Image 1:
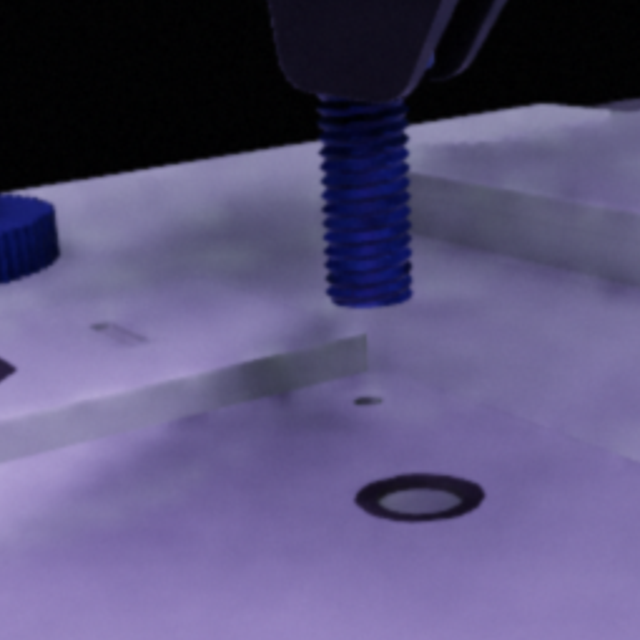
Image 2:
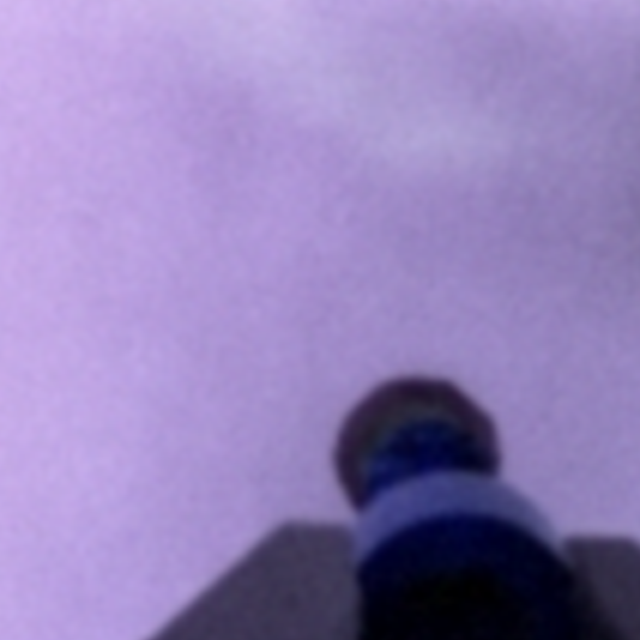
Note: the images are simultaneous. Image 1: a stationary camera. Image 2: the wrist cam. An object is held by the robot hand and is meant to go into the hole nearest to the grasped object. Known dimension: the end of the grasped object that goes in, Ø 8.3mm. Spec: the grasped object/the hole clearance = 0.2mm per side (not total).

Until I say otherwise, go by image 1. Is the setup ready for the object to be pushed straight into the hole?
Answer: No. Shift the object 4.6 mm right and 1.0 mm toward the camera. Then guide it straight in.
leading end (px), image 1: (369, 296)
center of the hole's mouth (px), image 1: (419, 496)
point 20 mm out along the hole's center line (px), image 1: (418, 300)
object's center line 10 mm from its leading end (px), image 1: (365, 189)
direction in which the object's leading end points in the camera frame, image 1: [0.09, 0.89, 0.45]
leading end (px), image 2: (430, 478)
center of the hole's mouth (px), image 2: (417, 459)
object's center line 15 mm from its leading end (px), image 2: (445, 553)
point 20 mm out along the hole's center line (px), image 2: (435, 547)
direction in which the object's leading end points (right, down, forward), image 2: [0.01, -0.10, 0.99]
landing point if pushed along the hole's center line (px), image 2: (413, 399)
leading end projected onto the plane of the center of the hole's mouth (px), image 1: (373, 494)
